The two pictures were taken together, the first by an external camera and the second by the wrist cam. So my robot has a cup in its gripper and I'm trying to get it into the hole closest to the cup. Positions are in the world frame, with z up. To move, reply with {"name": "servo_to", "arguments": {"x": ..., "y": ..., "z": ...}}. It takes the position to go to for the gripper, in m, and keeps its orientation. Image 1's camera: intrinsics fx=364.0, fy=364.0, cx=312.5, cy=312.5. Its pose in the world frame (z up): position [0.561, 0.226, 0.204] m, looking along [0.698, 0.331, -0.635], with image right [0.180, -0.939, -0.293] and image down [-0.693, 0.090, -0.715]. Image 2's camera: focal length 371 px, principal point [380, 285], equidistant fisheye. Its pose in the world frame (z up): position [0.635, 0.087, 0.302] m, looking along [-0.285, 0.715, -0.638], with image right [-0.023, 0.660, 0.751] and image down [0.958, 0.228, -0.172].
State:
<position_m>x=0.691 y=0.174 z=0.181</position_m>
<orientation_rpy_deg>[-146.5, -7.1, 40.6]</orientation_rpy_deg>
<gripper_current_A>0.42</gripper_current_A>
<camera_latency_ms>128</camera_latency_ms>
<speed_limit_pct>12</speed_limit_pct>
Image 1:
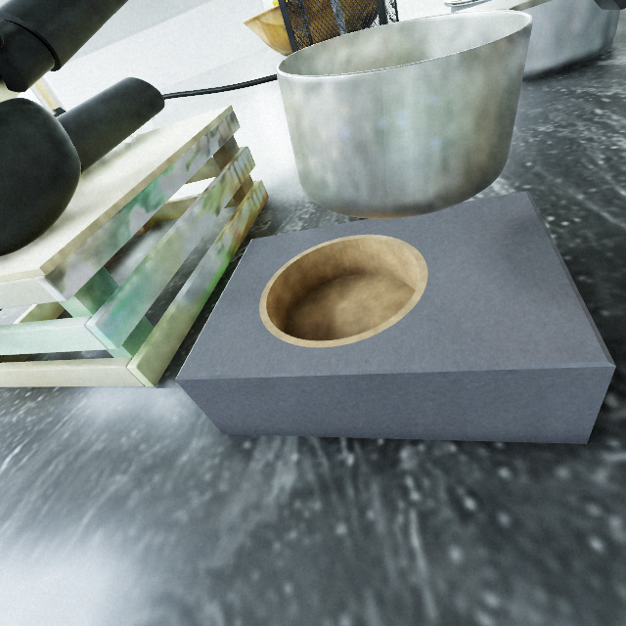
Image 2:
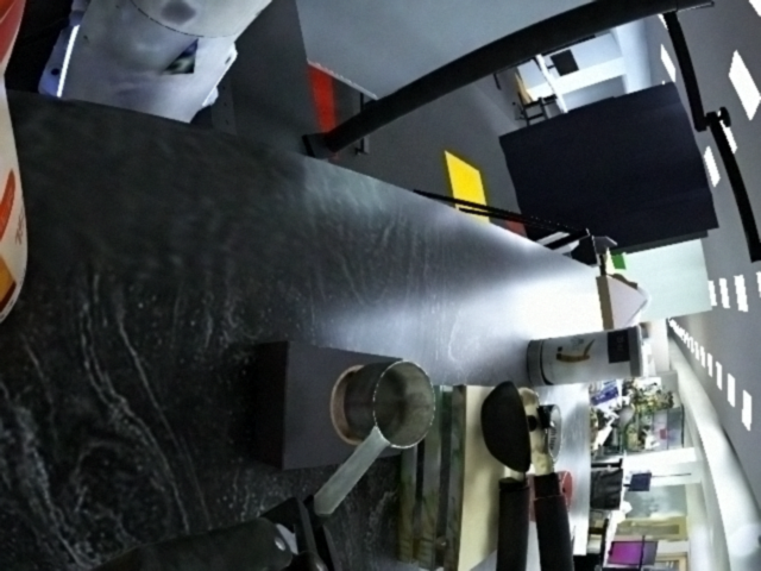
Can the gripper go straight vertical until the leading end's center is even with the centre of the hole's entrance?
{"name": "servo_to", "arguments": {"x": 0.691, "y": 0.174, "z": 0.151}}
